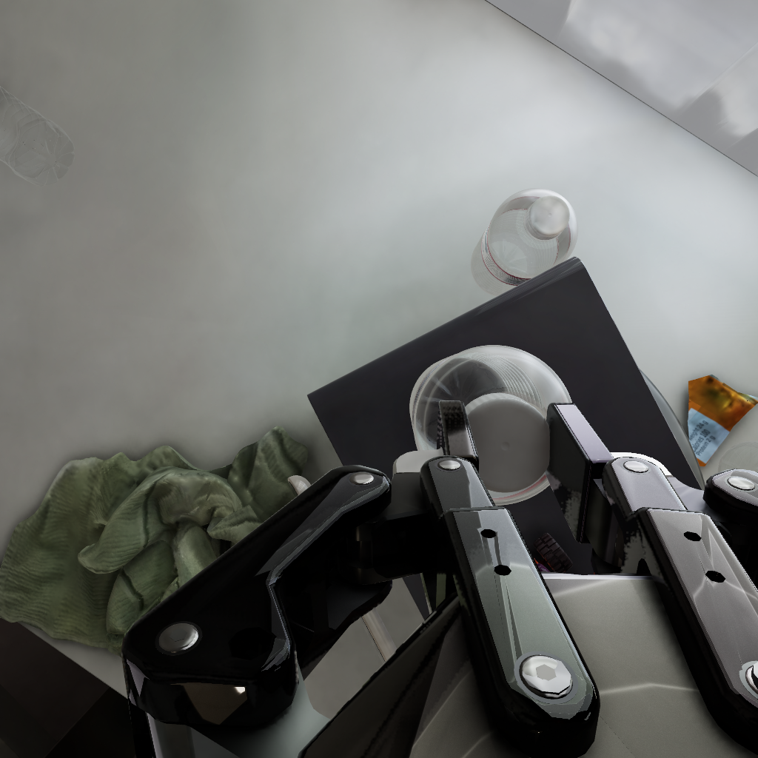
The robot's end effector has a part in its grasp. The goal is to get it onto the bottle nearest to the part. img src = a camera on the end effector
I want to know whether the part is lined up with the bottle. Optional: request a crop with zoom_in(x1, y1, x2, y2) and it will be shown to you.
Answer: zoom_in(370, 320, 600, 550)
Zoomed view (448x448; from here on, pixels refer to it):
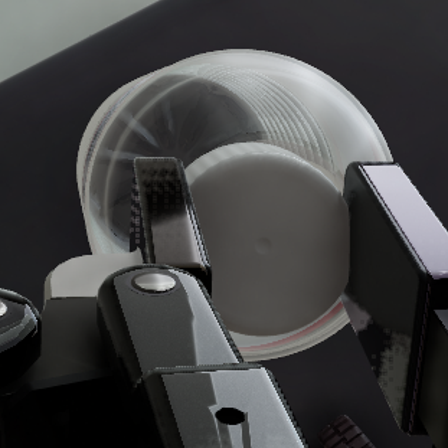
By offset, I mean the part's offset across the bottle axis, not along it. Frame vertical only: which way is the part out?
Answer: Toward the top
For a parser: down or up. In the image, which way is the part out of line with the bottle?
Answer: up
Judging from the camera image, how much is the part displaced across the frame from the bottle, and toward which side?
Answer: 8.0 mm toward the left
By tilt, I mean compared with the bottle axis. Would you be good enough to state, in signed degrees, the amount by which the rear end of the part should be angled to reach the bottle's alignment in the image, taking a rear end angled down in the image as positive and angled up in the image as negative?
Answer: -2°
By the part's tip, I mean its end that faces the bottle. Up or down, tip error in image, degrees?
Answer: Up 2°
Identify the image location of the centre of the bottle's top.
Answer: (271, 221)
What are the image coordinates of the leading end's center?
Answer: (249, 231)
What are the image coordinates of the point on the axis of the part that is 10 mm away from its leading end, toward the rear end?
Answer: (260, 242)
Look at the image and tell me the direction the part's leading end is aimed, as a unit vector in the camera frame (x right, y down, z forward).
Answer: [0.05, -0.06, 1.00]
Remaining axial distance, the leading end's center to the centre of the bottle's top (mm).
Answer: Unclear when looking along the axis: probably 10 to 32 mm. A side view would settle it.
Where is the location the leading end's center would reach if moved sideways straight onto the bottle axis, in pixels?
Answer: (301, 239)
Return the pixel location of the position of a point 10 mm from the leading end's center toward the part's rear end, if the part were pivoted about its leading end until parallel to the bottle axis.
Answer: (260, 239)
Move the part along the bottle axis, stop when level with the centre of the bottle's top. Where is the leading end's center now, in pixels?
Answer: (225, 214)
